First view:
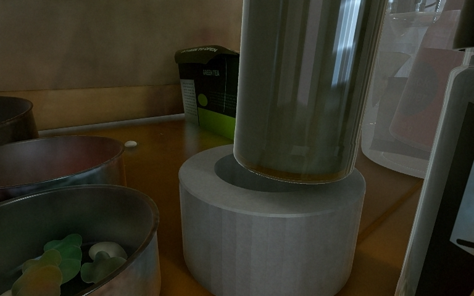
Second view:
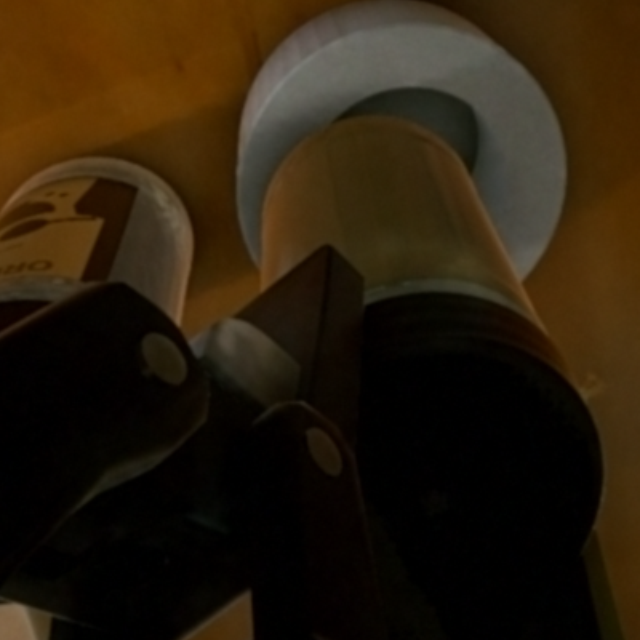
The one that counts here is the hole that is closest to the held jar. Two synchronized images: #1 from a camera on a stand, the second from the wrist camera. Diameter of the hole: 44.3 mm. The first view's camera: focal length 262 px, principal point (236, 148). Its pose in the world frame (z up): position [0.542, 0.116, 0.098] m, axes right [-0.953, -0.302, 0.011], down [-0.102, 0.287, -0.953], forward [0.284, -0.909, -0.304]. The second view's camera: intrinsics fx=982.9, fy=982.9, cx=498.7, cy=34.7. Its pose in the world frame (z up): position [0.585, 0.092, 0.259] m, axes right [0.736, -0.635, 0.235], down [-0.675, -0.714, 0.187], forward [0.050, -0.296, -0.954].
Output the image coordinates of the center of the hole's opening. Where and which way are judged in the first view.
(268, 167)
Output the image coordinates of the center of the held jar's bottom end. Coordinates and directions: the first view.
(290, 161)
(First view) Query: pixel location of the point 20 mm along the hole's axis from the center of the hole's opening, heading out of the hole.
(271, 118)
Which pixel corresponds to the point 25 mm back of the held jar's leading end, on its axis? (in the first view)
(299, 94)
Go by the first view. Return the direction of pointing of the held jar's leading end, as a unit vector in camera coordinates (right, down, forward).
[-0.06, 0.95, 0.30]
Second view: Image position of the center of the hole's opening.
(408, 186)
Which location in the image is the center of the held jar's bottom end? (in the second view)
(370, 212)
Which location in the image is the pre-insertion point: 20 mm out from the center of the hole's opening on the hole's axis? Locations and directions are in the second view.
(423, 220)
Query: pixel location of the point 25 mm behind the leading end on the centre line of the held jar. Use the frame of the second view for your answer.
(381, 266)
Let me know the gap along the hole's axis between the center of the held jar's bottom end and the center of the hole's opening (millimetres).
4.8
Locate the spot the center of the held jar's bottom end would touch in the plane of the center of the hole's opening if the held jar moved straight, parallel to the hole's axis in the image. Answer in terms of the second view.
(367, 204)
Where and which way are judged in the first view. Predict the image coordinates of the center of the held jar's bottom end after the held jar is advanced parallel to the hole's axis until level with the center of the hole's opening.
(289, 172)
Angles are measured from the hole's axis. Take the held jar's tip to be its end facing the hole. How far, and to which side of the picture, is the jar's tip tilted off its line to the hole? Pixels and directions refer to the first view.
3° to the left
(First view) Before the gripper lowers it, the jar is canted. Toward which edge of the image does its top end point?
Right
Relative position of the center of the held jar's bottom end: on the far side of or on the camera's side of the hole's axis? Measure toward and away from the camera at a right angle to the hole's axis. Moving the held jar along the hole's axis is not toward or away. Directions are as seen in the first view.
Camera's side
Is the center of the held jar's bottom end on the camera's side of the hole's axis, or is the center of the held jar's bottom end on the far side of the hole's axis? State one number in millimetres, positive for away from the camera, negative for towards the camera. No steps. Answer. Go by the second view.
0.3
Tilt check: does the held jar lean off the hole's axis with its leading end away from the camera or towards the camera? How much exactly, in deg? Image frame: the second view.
2° towards
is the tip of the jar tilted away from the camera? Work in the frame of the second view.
no
